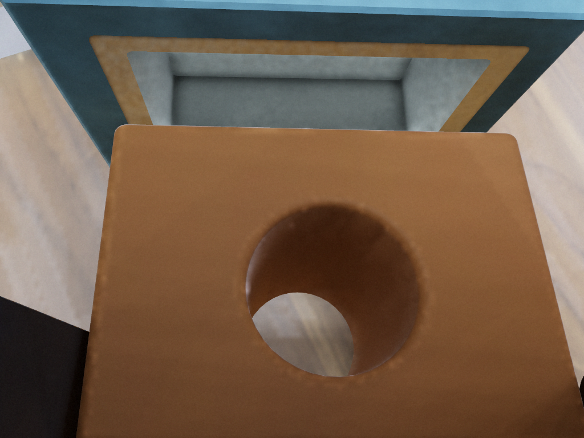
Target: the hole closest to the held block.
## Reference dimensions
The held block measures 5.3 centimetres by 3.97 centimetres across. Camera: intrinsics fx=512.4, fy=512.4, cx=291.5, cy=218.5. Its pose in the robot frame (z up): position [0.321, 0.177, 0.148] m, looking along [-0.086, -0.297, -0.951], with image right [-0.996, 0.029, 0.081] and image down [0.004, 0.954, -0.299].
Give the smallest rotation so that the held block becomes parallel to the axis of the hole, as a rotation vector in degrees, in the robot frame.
[-7, 0, 0]
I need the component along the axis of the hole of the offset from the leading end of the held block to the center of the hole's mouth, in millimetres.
19.4 mm
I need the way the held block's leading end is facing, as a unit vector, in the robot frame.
[0.00, -0.99, -0.12]
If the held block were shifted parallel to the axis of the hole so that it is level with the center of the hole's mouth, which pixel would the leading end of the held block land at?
[301, 91]
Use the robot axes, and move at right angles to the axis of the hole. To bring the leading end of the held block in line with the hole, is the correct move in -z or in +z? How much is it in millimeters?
-z, 11.9 mm
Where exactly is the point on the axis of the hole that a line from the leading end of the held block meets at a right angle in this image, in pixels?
[304, 216]
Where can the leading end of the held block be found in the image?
[305, 194]
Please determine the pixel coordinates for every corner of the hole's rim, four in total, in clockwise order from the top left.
[125, 51], [493, 59], [410, 168], [169, 167]
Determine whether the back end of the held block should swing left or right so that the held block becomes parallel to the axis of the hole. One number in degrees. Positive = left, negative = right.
1
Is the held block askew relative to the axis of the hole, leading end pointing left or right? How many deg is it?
Left, 1°
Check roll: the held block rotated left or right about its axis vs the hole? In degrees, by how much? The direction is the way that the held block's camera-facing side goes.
Right, 1°
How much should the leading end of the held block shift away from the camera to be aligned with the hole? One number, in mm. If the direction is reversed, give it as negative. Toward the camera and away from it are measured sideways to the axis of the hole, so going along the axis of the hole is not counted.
11.9
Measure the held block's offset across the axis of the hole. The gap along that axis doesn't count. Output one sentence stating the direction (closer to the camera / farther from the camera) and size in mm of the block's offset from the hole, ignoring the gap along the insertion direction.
The block is 11.9 mm closer to the camera.
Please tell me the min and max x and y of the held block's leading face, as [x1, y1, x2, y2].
[113, 120, 518, 239]
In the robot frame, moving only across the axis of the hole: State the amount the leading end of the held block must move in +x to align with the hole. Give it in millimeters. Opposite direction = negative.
-1.0
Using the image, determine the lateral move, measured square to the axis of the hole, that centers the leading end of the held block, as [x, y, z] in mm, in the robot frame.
[-1.0, 0.0, -11.9]
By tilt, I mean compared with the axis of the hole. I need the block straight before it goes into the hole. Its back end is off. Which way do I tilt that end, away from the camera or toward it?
Away from the camera.
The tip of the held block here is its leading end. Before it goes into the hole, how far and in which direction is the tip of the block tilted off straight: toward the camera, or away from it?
7° away from the camera
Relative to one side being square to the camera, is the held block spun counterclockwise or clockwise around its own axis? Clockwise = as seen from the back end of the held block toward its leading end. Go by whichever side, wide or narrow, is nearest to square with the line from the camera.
Clockwise
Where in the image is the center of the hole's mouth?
[301, 123]
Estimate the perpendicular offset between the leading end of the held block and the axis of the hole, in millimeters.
11.9 mm
